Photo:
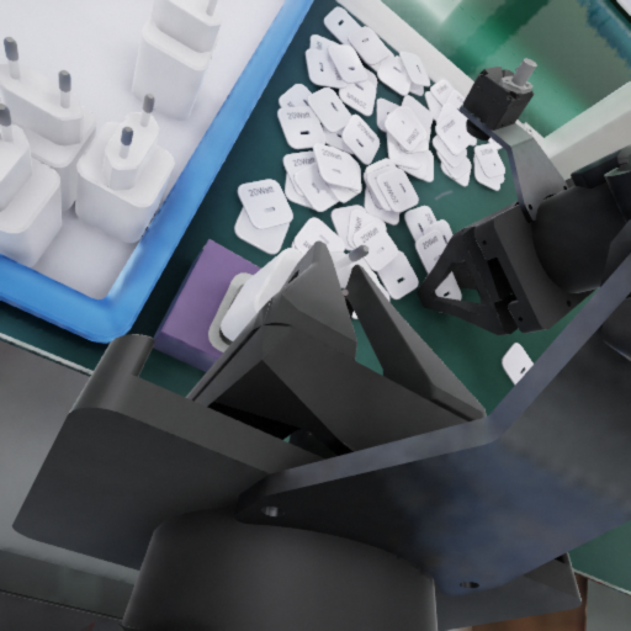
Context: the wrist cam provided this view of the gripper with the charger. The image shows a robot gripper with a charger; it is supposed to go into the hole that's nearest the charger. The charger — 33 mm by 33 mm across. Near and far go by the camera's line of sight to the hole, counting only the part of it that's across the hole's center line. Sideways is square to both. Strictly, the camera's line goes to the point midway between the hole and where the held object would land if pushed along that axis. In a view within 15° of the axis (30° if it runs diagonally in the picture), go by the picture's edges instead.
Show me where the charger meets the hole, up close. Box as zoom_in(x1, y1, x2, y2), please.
zoom_in(120, 230, 390, 500)
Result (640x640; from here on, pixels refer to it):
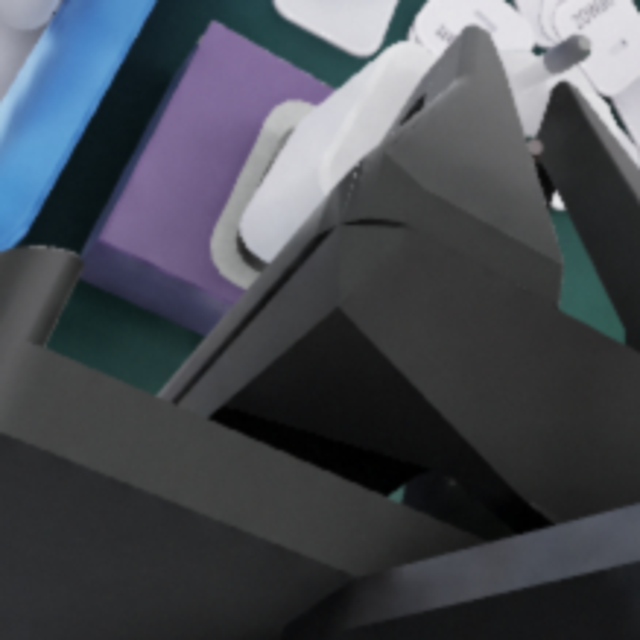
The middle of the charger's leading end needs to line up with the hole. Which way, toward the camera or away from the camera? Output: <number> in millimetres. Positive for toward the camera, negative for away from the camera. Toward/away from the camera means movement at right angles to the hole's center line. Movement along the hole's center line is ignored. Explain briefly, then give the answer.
Leading end at [339, 214], hole at [332, 220]
Gap along the axis ≈ 16.8 mm
Pushed straight in, it lands at [310, 233]
Its miss has a component of 25.4 px toward the camera
Scale that way ≈ 4.31 px/mm
Offset = 25.4 / 4.31 = 5.9 mm
Answer: -5.9
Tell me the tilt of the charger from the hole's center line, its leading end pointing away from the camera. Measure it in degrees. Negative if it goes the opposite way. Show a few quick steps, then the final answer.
Leading end at [339, 214]
50 mm back along its center line: [456, 150]
If it were straight, that would be at [456, 142]
The difference has a component of 4.2 px toward the camera
At about 5.33 px/mm, that's 4.2 / 5.33 = 0.8 mm
Its back end leans asin(0.8 / 50) = 1° that way, so its leading end points away from the camera
Answer: 1
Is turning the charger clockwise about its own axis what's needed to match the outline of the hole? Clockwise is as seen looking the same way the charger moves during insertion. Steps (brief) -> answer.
Across its leading end, its midline runs from [270, 168] to [406, 259]
Matched to the hole, that would run from [266, 175] to [409, 252]
So it's rolled about 6° clockwise
Answer: no
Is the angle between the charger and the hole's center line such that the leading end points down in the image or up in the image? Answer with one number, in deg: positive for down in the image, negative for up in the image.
-1
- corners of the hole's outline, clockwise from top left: [291, 113], [428, 188], [374, 328], [225, 256]
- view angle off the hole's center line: 25°
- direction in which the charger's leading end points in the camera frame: [-0.47, 0.21, 0.86]
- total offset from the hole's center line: 5.9 mm
